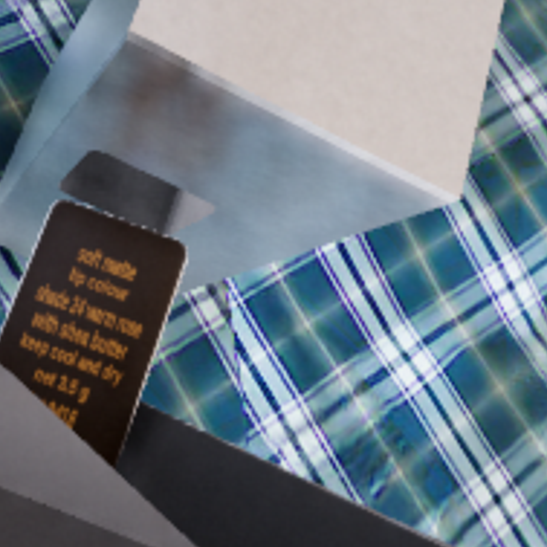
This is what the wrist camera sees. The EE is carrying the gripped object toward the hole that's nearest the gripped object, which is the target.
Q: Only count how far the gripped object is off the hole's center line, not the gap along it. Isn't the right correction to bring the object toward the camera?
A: No

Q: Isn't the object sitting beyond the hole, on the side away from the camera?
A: No

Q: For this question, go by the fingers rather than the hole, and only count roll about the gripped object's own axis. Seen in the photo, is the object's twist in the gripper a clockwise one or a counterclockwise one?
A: It's a counterclockwise twist.

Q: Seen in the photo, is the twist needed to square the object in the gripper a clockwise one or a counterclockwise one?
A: It's a clockwise twist.

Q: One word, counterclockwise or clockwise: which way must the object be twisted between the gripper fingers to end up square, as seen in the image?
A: clockwise

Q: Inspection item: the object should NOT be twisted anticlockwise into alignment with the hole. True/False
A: True

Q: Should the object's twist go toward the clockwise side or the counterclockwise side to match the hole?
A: clockwise
